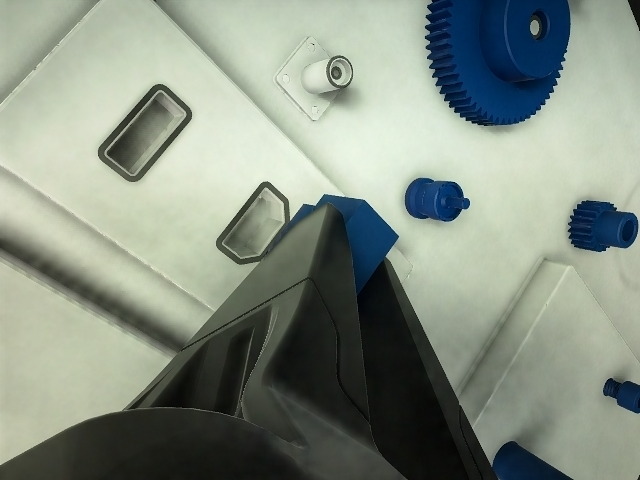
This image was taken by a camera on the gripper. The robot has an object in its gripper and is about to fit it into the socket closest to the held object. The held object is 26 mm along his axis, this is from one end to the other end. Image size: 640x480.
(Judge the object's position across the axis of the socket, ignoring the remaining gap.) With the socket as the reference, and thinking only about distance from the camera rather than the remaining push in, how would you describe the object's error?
Further from the camera than the target

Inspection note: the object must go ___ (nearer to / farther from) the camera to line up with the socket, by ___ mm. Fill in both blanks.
Nearer to, 2.4 mm
